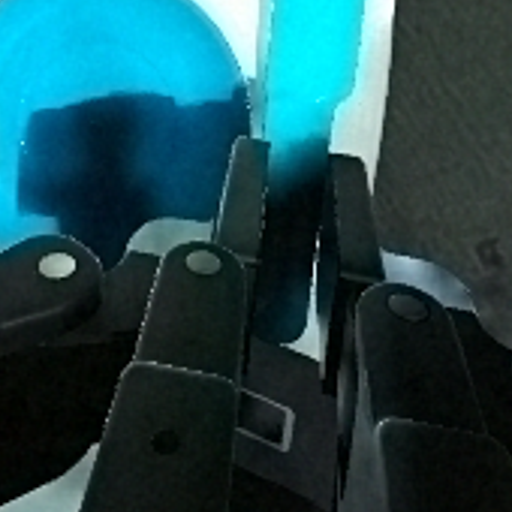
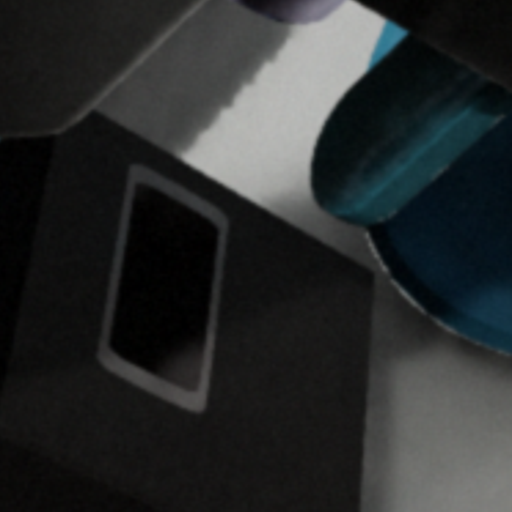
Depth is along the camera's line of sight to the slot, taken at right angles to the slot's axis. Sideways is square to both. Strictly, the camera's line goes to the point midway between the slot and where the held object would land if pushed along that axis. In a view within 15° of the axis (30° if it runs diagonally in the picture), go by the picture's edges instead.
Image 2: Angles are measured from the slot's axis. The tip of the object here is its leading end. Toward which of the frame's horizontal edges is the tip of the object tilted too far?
Toward the bottom edge
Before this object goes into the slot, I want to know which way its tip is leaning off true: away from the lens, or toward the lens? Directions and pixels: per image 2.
Toward the lens
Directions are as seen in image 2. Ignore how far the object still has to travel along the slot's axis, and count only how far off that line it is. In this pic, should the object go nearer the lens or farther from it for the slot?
Farther
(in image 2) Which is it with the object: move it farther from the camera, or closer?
Move it farther from the camera, 0.8 mm.
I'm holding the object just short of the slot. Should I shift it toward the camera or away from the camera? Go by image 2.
I should shift it away from the camera.
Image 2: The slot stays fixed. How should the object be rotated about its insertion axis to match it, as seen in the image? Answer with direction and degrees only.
clockwise 5.4 degrees
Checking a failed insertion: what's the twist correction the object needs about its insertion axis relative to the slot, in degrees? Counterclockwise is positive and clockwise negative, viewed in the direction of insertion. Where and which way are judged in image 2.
-5.4°
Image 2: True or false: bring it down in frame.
False
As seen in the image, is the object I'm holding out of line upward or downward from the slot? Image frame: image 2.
downward
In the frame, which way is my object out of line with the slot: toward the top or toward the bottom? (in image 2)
bottom
